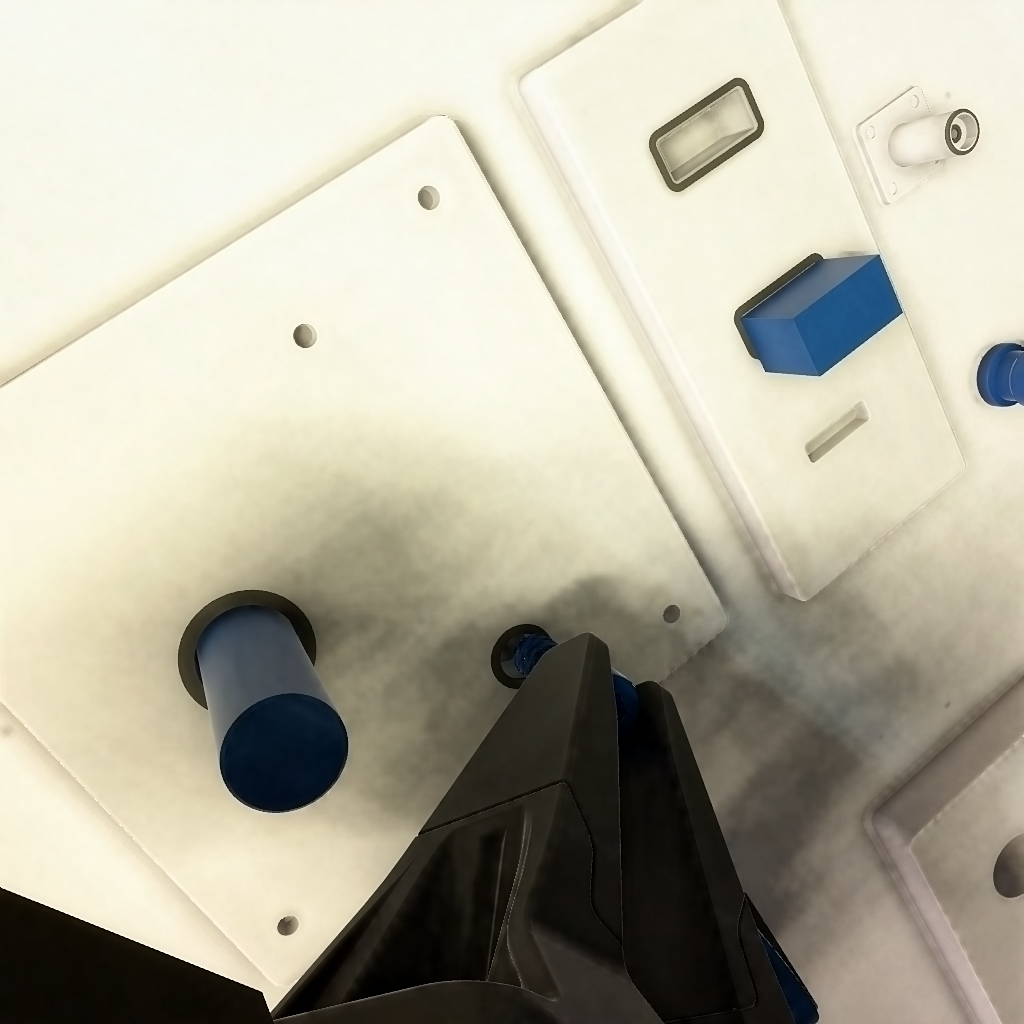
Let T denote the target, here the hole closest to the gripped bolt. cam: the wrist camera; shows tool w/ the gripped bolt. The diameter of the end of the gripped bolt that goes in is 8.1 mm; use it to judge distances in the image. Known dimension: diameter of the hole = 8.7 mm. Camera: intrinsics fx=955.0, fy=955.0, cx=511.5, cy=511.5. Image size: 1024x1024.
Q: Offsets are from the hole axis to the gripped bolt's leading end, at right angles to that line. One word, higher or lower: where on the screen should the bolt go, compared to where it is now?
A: lower

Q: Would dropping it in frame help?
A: Yes

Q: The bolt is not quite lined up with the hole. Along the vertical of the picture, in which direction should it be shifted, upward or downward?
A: Downward

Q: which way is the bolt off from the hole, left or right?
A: right

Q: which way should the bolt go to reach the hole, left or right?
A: left

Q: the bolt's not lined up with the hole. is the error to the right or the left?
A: to the right
